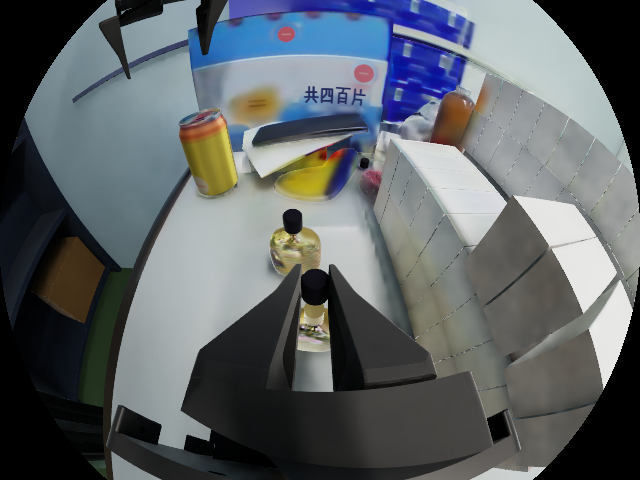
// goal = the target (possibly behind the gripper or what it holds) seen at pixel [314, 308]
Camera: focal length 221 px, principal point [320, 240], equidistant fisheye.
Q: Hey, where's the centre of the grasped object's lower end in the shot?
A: [315, 294]

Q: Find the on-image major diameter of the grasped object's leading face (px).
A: 28

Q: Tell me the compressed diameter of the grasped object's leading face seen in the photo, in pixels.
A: 22

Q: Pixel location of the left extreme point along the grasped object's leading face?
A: [301, 294]

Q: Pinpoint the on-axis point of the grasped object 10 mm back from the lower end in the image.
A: [315, 283]

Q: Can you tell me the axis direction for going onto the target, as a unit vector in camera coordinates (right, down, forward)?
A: [-0.03, 0.64, 0.77]

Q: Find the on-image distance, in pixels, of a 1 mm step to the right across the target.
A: 1.8

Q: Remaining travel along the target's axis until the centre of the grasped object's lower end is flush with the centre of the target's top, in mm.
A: 5.3 mm

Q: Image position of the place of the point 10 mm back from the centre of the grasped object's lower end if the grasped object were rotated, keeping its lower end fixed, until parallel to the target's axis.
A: [315, 286]

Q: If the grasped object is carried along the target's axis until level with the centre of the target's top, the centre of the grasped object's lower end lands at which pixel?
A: [315, 298]

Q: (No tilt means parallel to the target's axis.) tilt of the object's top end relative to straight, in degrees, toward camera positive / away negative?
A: -11°

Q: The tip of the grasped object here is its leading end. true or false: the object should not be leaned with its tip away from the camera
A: false

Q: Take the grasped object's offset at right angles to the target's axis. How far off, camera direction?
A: 6.2 mm too far from the camera.

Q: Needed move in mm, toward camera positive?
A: 6.2 mm

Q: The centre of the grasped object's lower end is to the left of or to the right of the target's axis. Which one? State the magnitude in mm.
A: 0.3 mm right

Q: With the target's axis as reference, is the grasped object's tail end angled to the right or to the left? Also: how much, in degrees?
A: 0°
